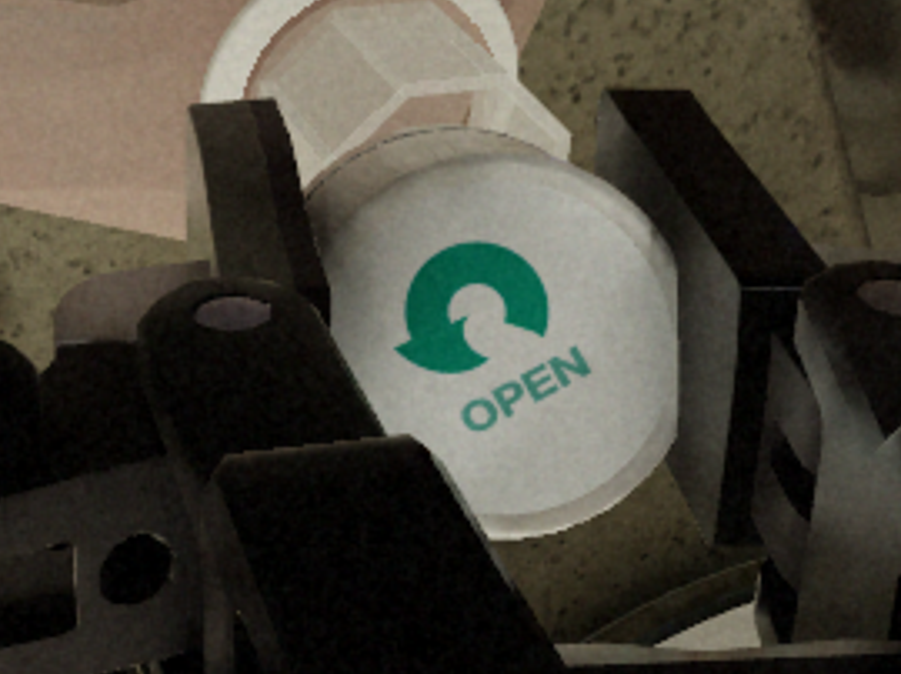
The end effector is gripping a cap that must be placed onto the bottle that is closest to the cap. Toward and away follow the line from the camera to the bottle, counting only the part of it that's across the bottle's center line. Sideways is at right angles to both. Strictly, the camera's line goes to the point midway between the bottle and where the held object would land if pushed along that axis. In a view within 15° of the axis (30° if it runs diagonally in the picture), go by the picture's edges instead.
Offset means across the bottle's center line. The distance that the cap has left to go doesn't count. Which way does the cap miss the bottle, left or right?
left

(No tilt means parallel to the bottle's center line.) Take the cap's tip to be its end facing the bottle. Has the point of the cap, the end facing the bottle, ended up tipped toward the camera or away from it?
Away from it

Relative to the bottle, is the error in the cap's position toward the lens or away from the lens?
Away from the lens

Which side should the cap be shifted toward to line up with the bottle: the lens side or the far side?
the lens side
